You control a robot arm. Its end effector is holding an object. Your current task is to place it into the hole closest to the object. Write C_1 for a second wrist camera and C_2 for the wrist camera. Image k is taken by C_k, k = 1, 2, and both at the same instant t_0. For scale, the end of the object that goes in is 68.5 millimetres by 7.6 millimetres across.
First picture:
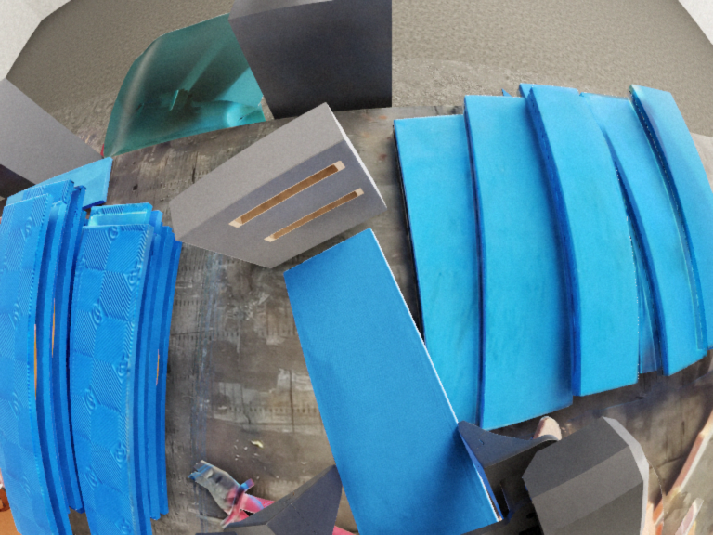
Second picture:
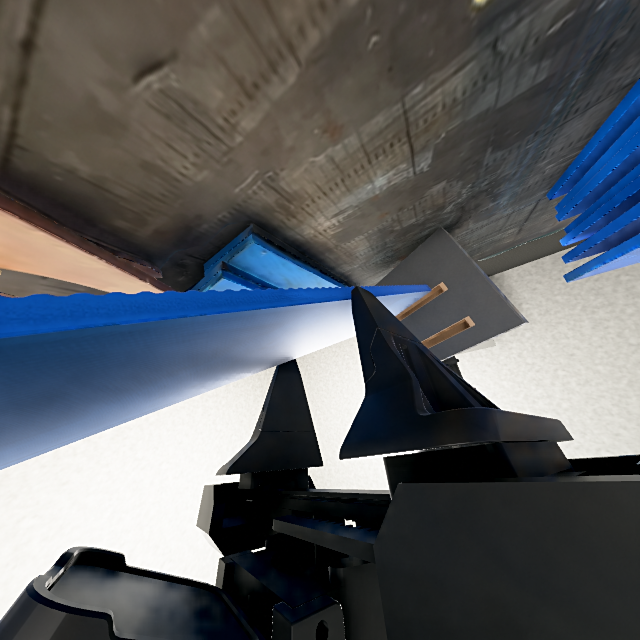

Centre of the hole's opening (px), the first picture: [312, 216]
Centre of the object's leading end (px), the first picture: [327, 251]
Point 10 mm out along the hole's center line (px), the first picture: [317, 228]
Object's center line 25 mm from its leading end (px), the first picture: [338, 283]
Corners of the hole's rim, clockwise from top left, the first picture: [268, 236], [354, 191], [358, 195], [274, 239]
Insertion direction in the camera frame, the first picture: [-0.38, -0.90, 0.24]
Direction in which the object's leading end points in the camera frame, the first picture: [-0.32, -0.85, 0.41]
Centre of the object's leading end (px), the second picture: [402, 307]
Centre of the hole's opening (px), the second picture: [414, 306]
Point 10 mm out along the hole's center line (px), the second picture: [410, 306]
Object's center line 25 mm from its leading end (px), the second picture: [392, 309]
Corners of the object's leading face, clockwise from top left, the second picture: [377, 320], [427, 284], [432, 290], [381, 326]
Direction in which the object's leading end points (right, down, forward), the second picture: [0.68, -0.15, 0.72]
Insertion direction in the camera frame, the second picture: [0.75, 0.01, 0.66]
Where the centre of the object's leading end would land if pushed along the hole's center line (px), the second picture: [414, 308]
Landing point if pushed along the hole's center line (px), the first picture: [312, 214]
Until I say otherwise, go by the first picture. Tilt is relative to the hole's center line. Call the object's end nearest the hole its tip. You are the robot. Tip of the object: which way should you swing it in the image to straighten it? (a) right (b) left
b
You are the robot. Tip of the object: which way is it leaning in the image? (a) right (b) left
a
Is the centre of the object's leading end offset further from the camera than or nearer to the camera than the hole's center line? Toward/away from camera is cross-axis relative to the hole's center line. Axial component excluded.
Nearer
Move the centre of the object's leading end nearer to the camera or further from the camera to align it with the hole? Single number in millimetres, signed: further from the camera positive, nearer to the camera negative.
+2.0
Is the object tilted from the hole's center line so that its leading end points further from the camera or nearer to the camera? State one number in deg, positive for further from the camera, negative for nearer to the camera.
+10
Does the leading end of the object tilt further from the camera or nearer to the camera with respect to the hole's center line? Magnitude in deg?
10° further
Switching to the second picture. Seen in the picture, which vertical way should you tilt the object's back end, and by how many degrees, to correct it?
Up, 8°
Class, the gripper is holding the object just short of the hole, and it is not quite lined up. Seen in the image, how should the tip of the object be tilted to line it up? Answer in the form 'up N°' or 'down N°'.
down 8°
